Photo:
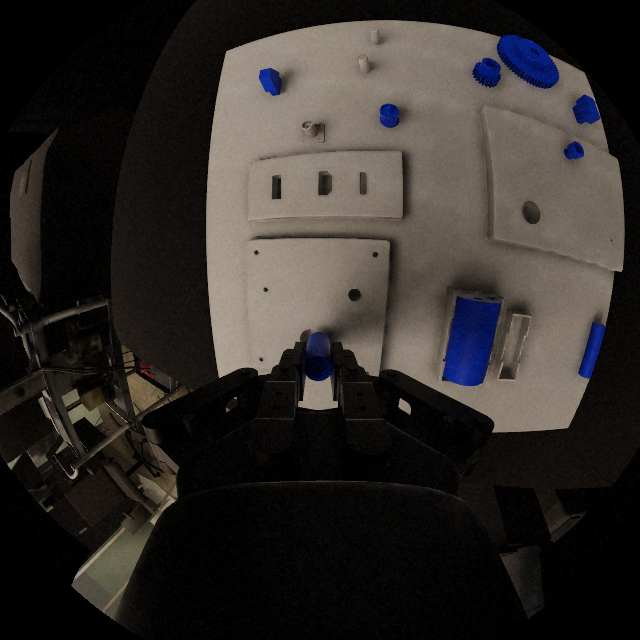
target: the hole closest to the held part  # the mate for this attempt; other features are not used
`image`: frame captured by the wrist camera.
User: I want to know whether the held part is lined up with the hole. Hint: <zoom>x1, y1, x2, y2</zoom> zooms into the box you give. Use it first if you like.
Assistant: <zoom>270, 290, 370, 390</zoom>
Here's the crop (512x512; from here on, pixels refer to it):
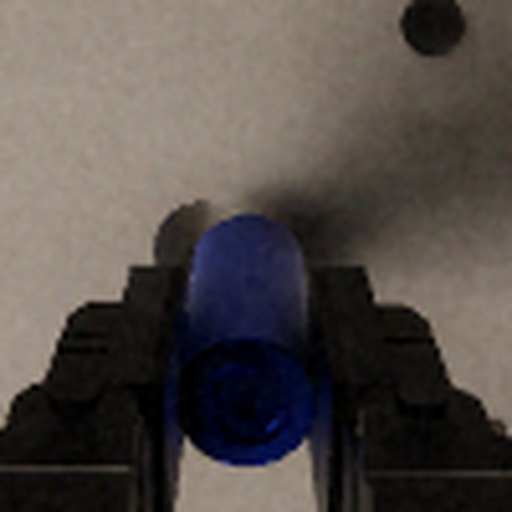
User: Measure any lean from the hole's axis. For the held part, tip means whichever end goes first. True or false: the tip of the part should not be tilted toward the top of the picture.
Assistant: False
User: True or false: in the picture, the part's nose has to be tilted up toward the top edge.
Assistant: True
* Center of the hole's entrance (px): (207, 256)
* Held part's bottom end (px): (248, 265)
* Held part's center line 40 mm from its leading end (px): (246, 374)
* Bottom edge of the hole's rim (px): (208, 308)
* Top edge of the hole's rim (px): (207, 202)
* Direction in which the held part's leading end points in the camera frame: [0.00, -0.24, 0.97]
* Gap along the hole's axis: 2.9 mm
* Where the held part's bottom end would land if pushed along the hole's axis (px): (253, 259)
